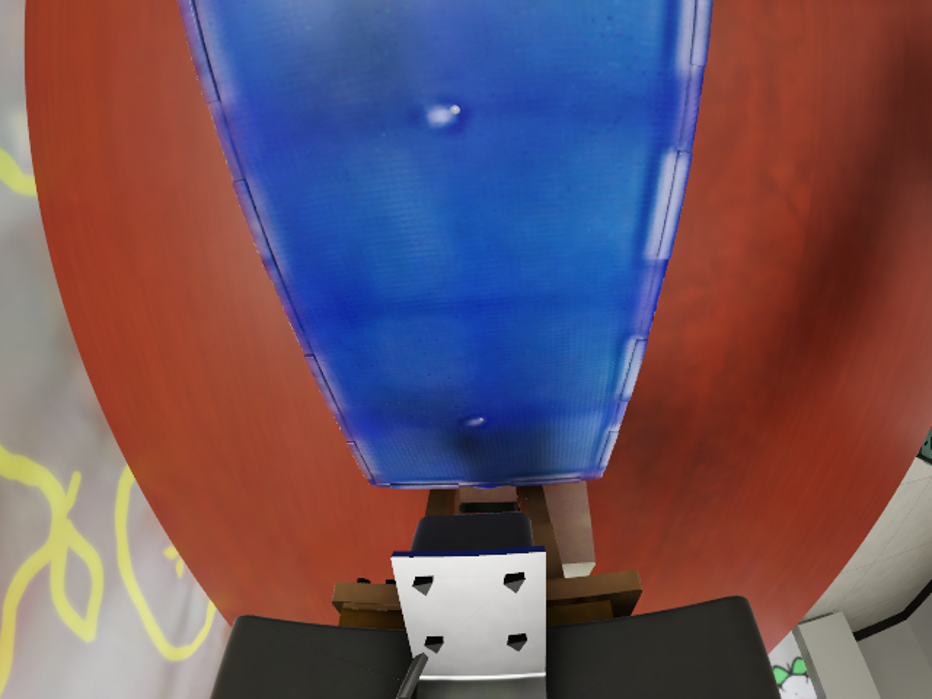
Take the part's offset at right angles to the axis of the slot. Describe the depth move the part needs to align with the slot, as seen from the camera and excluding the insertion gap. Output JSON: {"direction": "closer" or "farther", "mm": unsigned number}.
{"direction": "closer", "mm": 1.7}
